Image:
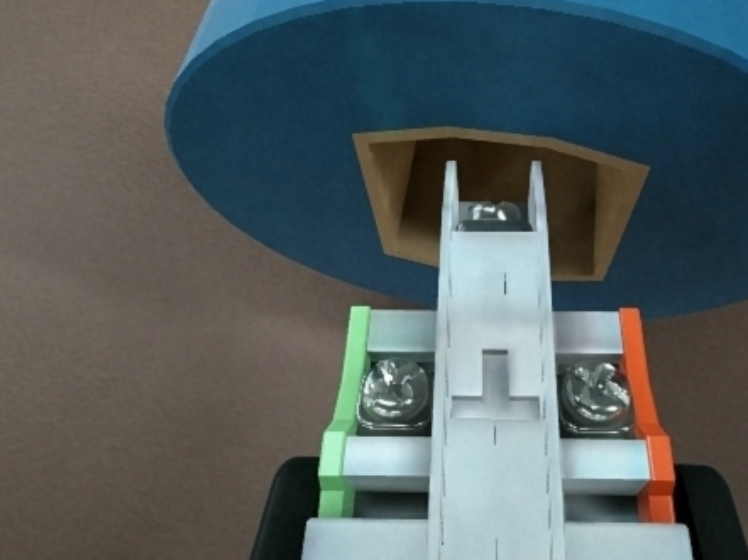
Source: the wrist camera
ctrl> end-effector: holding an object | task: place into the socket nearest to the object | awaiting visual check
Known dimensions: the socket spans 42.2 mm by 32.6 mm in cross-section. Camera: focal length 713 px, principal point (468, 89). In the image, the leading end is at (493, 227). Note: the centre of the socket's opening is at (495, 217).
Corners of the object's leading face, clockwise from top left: (446, 155), (540, 155), (528, 281), (457, 281)
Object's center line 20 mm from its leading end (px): (494, 389)
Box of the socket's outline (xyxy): [368, 137, 631, 275]
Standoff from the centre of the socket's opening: 5 mm
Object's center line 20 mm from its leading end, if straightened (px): (473, 391)
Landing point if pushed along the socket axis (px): (497, 190)
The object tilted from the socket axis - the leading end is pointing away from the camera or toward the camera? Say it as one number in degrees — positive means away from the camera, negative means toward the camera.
4.2
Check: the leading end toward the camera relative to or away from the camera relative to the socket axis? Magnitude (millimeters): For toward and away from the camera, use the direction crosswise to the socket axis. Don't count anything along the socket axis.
8 mm toward
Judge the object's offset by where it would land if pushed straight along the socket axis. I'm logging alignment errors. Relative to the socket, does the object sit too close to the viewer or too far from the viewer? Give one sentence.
It sits too close to the viewer.
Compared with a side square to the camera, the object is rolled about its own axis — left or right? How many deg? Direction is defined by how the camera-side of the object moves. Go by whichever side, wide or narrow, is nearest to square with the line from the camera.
0.3° right
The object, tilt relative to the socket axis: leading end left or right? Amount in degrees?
6.5° left
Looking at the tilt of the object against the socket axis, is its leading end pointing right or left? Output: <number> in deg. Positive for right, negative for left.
-6.5
